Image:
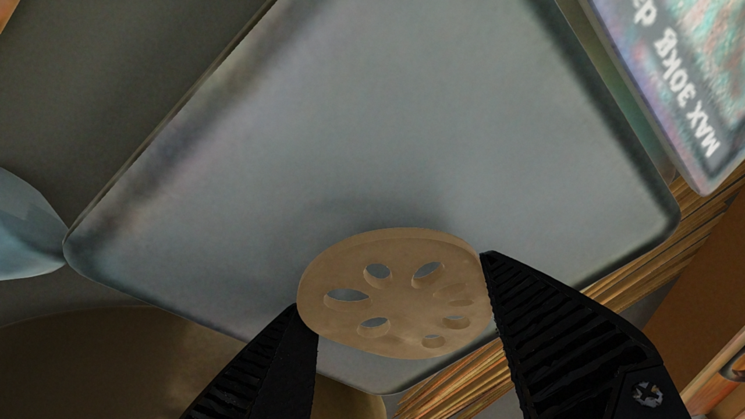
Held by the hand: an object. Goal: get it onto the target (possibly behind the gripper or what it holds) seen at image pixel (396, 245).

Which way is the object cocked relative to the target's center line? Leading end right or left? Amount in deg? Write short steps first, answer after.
Leading end at (401, 299)
10 mm back along its center line: (404, 327)
If it were straight, that would be at (407, 325)
The difference has a component of 3.2 px left
At about 3.28 px/mm, that's 3.2 / 3.28 = 1.0 mm
Its rear end leans asin(1.0 / 10) = 6° that way, so its leading end points right
So: Right, 6°
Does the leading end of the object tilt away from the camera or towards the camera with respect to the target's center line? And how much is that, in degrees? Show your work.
Leading end at (401, 299)
10 mm back along its center line: (404, 327)
If it were straight, that would be at (407, 325)
The difference has a component of 1.5 px away from the camera
At about 1.97 px/mm, that's 1.5 / 1.97 = 0.8 mm
Its rear end leans asin(0.8 / 10) = 5° that way, so its leading end points towards the camera
So: Towards, 5°
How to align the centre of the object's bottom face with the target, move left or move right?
Right
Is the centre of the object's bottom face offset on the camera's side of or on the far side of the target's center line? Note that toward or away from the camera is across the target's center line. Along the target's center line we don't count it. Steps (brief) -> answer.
Leading end at (401, 299), target at (396, 245)
Gap along the axis ≈ 15.4 mm
Pushed straight on, it lands at (394, 265)
Its miss has a component of 19.2 px away from the camera
Scale that way ≈ 2.05 px/mm
Offset = 19.2 / 2.05 = 9.4 mm
So: Far side
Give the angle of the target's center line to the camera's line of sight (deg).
44°
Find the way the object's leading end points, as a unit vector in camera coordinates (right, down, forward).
[-0.03, -0.69, 0.73]
